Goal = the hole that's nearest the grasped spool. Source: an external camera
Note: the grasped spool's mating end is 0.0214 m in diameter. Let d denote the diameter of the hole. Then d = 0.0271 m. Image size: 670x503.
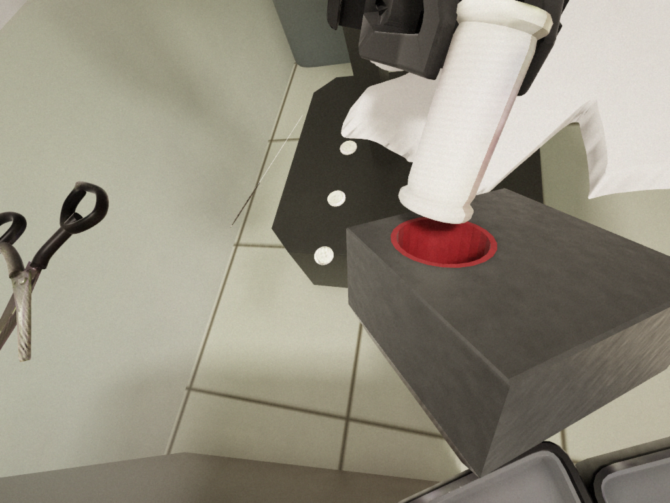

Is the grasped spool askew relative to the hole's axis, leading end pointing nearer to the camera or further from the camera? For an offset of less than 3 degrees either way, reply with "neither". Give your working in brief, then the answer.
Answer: If it were straight, the grasped spool would be seen about 65° from end-on
It's seen about 74° from end-on
Its tail end leans 74 - 65 = 9° further from the camera, so its leading end points nearer to the camera
Final answer: Nearer
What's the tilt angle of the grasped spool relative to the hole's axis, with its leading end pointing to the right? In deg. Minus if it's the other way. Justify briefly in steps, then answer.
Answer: Leading end at (432, 208)
30 mm back along its center line: (473, 100)
If it were straight, that would be at (445, 98)
The difference has a component of 28.9 px to the right
At about 4.17 px/mm, that's 28.9 / 4.17 = 6.9 mm
Its tail end leans asin(6.9 / 30) = 13° that way, so its leading end points to the left
Final answer: -13
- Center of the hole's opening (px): (442, 238)
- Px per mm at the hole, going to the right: 3.5
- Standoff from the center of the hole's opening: 9.2 mm
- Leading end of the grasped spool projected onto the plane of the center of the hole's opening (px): (429, 236)
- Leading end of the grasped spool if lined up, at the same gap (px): (445, 211)
